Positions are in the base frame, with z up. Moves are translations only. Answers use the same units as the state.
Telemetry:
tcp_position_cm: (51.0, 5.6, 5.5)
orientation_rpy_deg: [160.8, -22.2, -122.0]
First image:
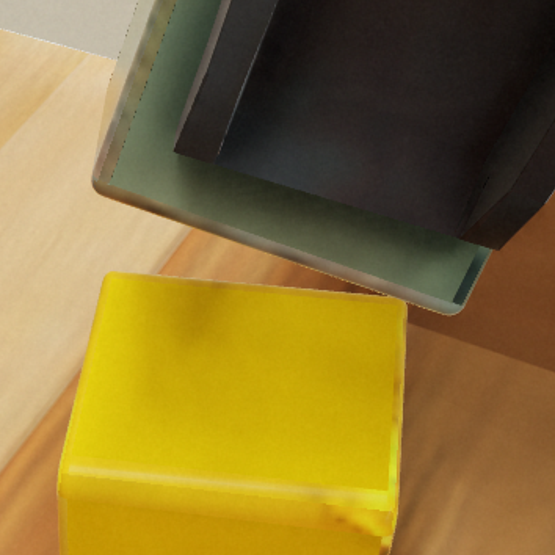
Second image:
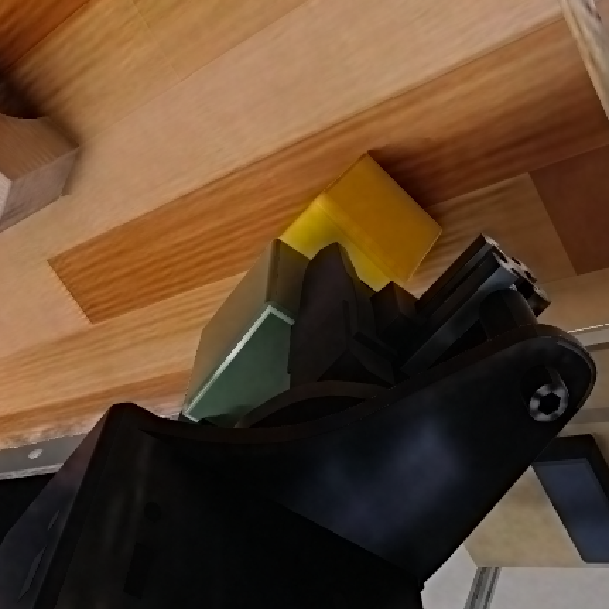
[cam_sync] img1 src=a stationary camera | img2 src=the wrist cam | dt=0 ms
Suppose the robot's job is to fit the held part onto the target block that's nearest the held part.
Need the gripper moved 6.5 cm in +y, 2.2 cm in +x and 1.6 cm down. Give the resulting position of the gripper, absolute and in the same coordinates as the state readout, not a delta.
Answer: (53.2, 12.1, 3.9)
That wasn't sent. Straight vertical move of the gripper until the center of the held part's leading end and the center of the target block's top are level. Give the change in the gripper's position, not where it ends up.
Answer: (0.0, 0.0, -2.0)
